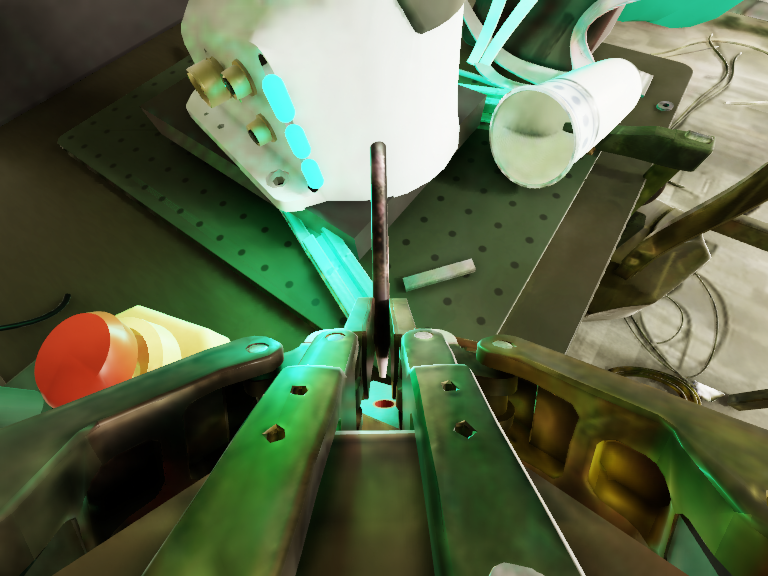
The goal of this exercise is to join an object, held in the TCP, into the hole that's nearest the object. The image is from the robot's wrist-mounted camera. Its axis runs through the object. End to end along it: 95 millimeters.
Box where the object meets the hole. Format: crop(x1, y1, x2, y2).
crop(300, 280, 430, 410)
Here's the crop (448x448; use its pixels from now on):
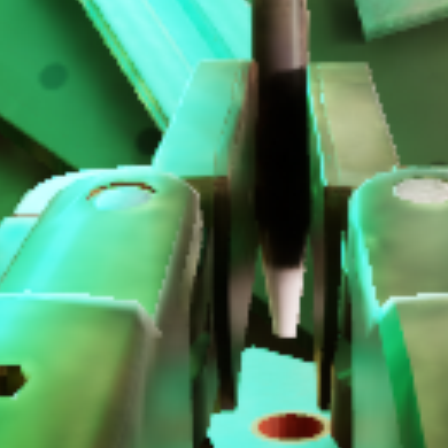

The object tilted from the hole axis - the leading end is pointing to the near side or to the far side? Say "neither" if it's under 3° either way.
neither

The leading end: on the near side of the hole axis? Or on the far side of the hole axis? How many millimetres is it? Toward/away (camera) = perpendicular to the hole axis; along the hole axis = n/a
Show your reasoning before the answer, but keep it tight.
Leading end at (284, 336), hole at (291, 426)
Gap along the axis ≈ 10.8 mm
Pushed straight in, it lands at (291, 427)
Its miss has a component of 0.8 px to the near side
Scale that way ≈ 3.31 px/mm
Offset = 0.8 / 3.31 = 0.2 mm
Final answer: Near side, 0.2 mm

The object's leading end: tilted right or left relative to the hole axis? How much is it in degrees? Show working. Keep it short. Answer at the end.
Leading end at (284, 336)
30 mm back along its center line: (279, 81)
If it were straight, that would be at (265, 82)
The difference has a component of 14.4 px right
At about 8.49 px/mm, that's 14.4 / 8.49 = 1.7 mm
Its back end leans asin(1.7 / 30) = 3° that way, so its leading end points left
Final answer: Left, 3°
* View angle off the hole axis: 69°
